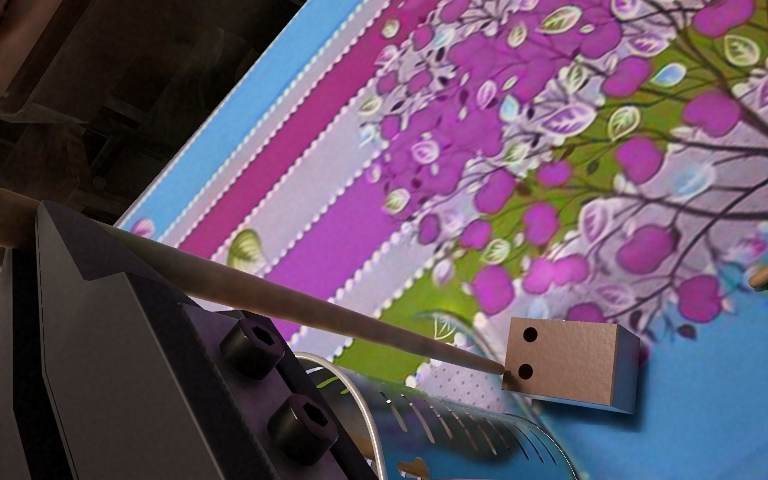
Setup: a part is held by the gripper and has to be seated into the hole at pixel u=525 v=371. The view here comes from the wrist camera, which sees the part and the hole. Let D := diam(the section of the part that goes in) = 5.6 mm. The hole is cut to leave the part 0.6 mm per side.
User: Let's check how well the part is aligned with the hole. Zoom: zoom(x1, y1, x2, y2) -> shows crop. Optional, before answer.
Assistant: zoom(450, 330, 550, 430)
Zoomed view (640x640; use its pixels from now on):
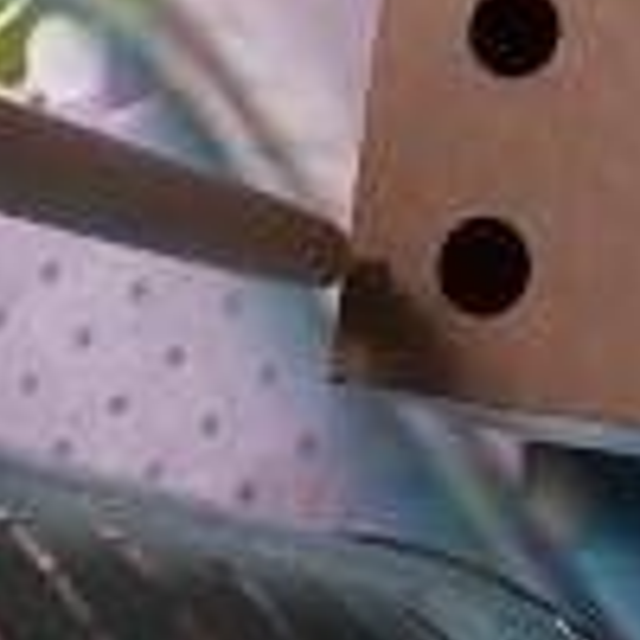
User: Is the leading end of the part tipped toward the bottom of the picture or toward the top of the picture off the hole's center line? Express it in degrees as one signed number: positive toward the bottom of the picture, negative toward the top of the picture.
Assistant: -1
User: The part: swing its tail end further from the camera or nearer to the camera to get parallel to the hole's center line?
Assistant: Further
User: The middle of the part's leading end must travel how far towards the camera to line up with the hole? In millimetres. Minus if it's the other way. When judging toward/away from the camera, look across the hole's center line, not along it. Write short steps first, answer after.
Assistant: Leading end at (325, 256), hole at (483, 266)
Gap along the axis ≈ 3.6 mm
Pushed straight in, it lands at (350, 265)
Its miss has a component of 128.0 px further from the camera
Scale that way ≈ 13.59 px/mm
Offset = 128.0 / 13.59 = 9.4 mm
Answer: 9.4
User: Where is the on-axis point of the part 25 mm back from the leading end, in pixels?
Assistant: (207, 220)
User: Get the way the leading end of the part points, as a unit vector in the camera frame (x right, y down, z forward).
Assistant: [0.46, 0.27, 0.85]
